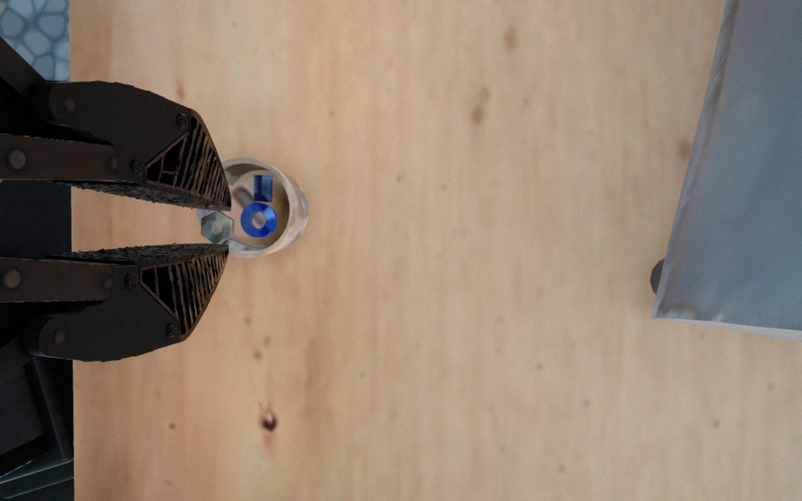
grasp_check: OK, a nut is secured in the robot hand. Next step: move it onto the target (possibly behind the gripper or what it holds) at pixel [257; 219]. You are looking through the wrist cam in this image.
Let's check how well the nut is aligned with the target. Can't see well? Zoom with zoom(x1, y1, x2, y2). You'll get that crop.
zoom(210, 170, 320, 280)
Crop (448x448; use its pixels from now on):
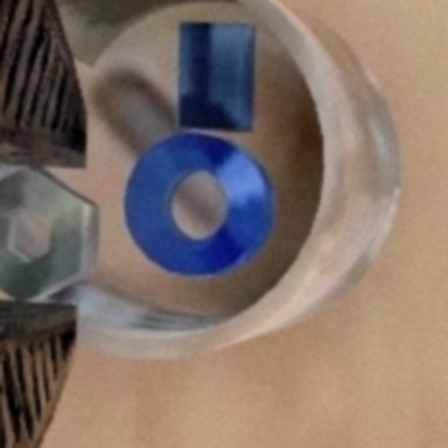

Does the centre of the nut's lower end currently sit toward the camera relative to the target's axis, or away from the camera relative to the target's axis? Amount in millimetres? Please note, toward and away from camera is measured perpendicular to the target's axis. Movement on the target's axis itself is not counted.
5 mm away

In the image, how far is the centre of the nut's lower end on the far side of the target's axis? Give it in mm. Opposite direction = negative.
5

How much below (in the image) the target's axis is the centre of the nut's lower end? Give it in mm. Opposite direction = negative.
5

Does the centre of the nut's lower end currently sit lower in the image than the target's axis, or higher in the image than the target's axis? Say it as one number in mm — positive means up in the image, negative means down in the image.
-5

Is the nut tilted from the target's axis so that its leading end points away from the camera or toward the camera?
Away
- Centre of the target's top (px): [192, 204]
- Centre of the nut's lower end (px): [41, 235]
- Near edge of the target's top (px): [262, 212]
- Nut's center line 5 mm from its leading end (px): [22, 234]
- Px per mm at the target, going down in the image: 9.0
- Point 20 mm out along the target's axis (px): [121, 193]
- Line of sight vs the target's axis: 20°
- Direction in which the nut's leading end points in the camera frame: [-0.02, -0.03, 1.00]
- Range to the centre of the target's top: 23.3 cm

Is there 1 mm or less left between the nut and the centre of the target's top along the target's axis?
No
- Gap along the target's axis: 27 mm
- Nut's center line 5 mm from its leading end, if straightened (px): [18, 233]
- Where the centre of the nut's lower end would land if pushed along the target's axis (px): [145, 244]
